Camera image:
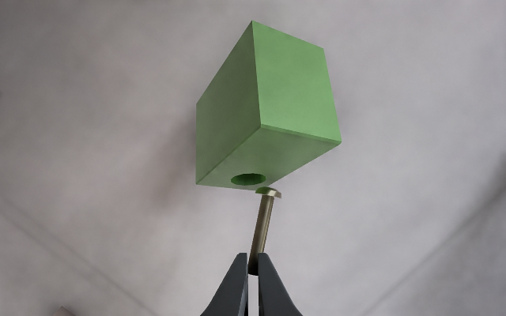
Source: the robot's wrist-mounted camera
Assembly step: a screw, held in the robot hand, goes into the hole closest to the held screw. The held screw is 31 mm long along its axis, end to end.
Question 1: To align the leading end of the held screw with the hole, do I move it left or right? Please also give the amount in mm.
left, 8 mm
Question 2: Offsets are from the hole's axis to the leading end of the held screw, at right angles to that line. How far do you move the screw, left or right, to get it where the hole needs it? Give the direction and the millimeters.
8 mm left
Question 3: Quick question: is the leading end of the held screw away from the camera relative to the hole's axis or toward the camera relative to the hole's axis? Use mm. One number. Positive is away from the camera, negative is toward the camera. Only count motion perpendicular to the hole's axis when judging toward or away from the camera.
3
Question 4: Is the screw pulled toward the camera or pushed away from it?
pushed
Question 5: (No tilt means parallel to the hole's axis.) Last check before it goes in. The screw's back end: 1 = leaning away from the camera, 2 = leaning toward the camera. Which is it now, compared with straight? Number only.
1
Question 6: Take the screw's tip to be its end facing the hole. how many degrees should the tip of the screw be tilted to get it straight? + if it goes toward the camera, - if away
-13°
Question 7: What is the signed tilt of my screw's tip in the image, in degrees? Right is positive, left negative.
16°
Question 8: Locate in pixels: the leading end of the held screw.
[269, 188]
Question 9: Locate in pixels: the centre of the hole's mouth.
[248, 179]
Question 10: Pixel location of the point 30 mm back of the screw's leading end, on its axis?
[253, 270]
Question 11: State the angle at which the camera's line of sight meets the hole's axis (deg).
71 degrees
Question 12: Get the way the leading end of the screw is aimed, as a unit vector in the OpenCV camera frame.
[0.21, -0.96, 0.17]
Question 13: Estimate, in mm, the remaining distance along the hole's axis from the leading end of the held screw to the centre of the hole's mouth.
3 mm
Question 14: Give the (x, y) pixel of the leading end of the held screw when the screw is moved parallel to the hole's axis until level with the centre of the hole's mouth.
[269, 180]
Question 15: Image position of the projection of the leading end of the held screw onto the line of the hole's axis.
[249, 187]
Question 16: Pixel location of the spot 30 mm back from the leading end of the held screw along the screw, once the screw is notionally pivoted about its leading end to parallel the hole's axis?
[277, 274]
